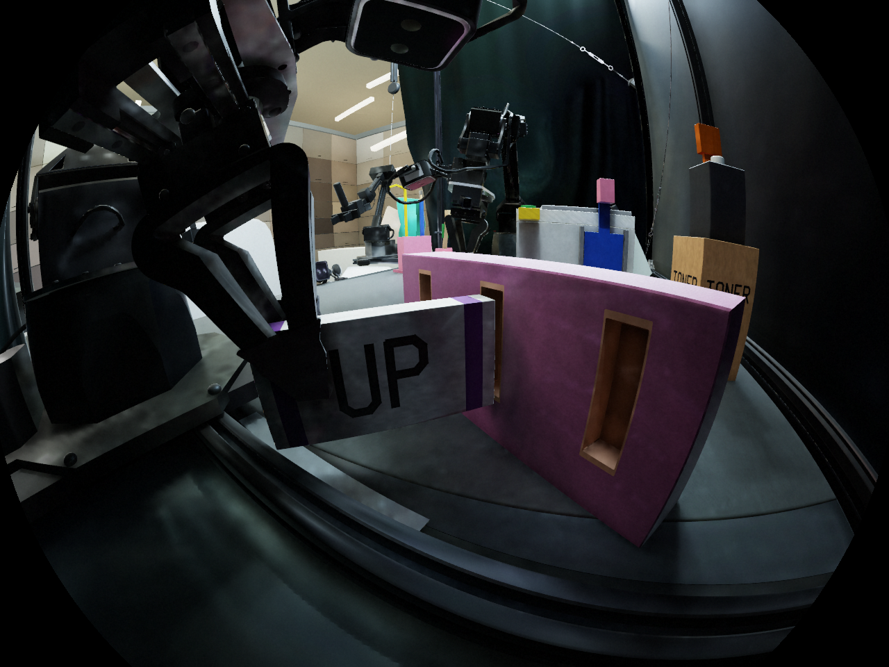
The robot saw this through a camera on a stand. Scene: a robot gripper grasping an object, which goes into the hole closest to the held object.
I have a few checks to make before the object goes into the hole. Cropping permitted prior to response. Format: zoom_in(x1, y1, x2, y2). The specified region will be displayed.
zoom_in(160, 90, 590, 520)
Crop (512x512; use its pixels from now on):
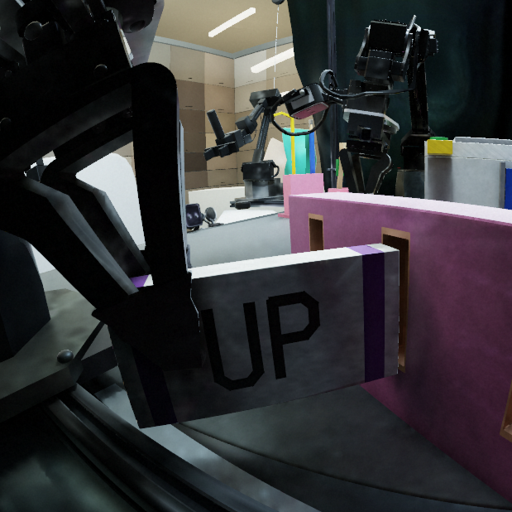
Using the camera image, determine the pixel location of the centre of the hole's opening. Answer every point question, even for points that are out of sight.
(394, 301)
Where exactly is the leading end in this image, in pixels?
(390, 310)
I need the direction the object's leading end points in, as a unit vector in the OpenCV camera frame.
[0.93, -0.15, 0.33]
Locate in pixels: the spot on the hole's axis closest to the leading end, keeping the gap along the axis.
(389, 302)
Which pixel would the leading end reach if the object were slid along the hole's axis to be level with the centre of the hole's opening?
(394, 308)
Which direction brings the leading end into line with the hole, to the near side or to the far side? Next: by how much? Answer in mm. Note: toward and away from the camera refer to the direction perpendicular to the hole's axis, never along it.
Near side, 1 mm
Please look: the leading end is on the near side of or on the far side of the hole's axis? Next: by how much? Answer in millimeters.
Far side, 1 mm
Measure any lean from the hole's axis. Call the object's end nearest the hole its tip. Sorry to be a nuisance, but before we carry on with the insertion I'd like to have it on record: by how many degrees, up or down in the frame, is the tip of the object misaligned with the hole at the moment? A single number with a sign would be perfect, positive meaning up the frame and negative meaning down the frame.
-3°
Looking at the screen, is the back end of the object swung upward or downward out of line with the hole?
upward
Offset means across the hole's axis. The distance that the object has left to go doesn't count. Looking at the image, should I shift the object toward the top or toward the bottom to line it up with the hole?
Shift it toward the top of the image.
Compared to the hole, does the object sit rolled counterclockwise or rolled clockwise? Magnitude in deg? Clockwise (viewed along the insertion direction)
0 degrees
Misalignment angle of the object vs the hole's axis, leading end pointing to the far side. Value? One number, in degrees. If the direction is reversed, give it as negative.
-8
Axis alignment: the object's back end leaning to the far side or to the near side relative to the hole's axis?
Far side
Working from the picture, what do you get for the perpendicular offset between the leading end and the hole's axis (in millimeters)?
3 mm
